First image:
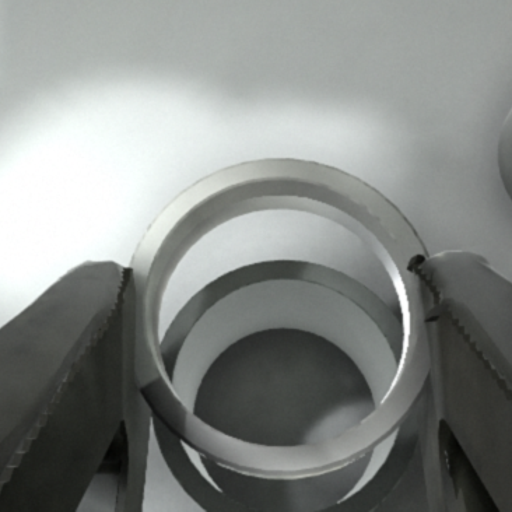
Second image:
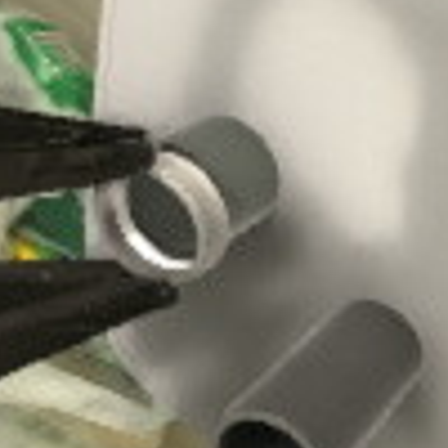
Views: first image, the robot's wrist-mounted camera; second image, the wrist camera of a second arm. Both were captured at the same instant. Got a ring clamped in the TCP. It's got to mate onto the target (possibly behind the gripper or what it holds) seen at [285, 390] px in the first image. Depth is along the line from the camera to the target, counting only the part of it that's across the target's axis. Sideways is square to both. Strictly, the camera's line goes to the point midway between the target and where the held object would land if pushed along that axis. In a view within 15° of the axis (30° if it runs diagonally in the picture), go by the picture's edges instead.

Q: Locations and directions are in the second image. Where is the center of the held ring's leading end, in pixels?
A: (173, 212)
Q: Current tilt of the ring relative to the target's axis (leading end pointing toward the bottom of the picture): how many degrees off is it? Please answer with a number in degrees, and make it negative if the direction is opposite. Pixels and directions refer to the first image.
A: -1
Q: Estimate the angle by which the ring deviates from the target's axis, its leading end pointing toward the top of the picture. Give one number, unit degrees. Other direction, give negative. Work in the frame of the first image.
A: 1
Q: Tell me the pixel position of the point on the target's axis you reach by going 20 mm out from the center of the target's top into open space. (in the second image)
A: (109, 237)
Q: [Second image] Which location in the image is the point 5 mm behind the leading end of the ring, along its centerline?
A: (158, 221)
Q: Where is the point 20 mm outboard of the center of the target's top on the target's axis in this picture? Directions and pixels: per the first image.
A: (288, 346)
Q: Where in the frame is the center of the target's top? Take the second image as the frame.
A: (172, 201)
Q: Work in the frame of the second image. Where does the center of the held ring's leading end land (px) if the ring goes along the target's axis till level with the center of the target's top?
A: (191, 202)
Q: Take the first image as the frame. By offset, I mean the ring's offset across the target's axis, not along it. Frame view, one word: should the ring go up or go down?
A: down
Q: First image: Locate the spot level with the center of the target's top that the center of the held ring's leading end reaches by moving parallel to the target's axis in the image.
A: (279, 339)
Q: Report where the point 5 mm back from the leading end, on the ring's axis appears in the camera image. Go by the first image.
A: (279, 312)
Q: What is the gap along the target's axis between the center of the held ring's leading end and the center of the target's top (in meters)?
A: 0.006 m
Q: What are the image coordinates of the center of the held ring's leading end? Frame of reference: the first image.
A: (279, 324)
